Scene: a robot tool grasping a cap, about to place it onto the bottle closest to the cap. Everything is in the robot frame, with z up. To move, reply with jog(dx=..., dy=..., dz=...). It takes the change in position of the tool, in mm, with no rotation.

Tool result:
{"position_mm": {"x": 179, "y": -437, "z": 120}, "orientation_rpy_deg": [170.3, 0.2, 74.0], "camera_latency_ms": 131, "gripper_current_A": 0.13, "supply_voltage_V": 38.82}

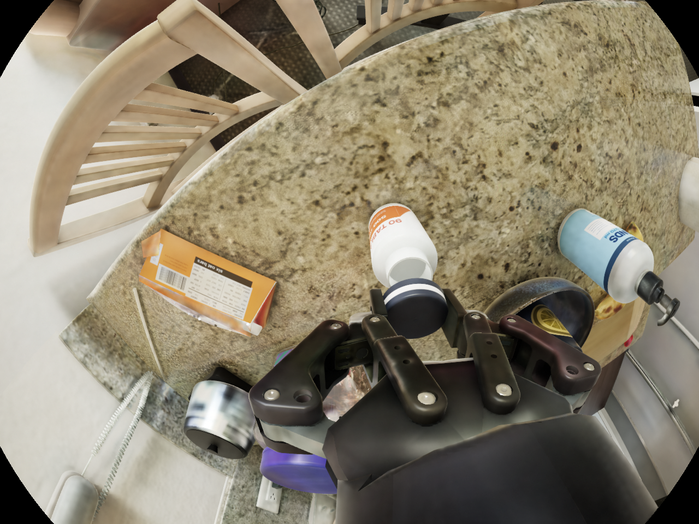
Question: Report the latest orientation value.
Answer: [170.3, 0.2, 74.0]

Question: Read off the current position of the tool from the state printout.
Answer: {"x": 179, "y": -437, "z": 120}

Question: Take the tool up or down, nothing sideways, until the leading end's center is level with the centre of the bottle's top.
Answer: jog(dx=0, dy=0, dz=-22)

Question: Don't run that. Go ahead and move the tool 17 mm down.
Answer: jog(dx=0, dy=0, dz=-17)
